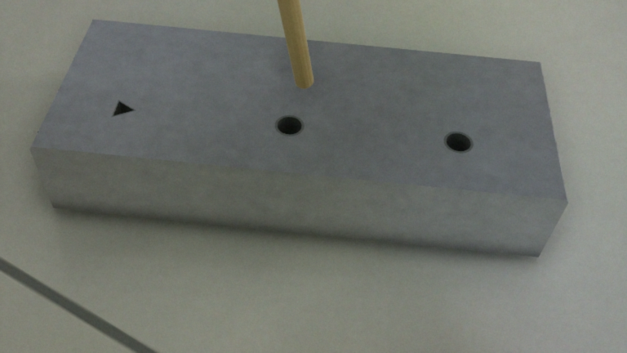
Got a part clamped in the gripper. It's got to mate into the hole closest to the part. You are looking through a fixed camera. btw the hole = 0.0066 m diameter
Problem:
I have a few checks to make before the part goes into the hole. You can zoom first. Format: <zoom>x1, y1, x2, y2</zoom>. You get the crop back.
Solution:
<zoom>250, 10, 410, 170</zoom>
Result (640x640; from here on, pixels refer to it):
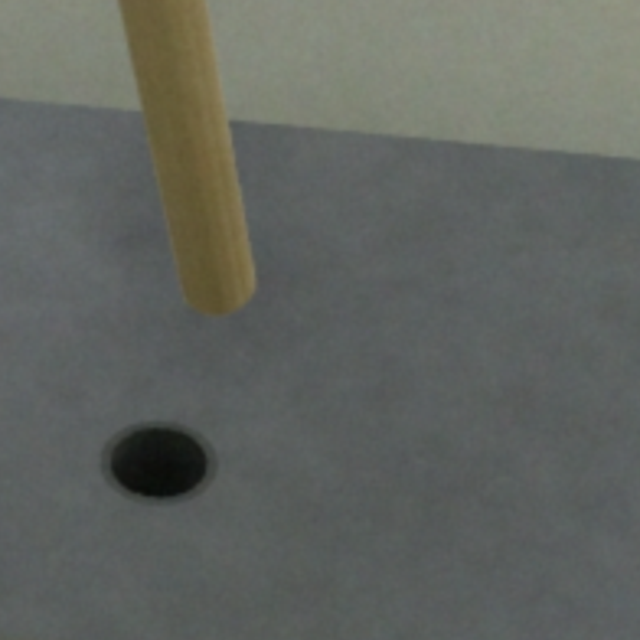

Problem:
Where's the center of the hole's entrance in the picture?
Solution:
(158, 462)

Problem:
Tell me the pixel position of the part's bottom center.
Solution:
(219, 293)

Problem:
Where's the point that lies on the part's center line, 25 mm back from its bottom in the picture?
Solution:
(163, 7)

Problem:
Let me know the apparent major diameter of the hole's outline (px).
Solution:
97 px

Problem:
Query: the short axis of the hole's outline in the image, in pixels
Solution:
70 px

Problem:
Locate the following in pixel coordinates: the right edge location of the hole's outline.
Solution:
(207, 464)

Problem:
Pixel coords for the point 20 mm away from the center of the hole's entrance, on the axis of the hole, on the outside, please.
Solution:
(166, 236)

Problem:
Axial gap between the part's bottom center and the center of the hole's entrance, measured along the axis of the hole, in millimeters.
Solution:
10 mm

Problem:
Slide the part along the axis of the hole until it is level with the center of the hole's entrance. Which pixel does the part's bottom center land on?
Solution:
(214, 397)

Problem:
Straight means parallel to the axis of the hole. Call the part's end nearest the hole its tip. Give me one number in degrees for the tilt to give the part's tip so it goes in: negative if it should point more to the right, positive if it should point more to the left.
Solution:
+10°

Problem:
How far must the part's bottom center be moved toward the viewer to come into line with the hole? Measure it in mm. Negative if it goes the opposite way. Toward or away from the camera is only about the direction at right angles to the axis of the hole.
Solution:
6

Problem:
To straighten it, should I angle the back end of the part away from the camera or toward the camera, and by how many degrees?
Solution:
Away from the camera, 6 degrees

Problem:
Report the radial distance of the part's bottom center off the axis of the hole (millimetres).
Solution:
7 mm
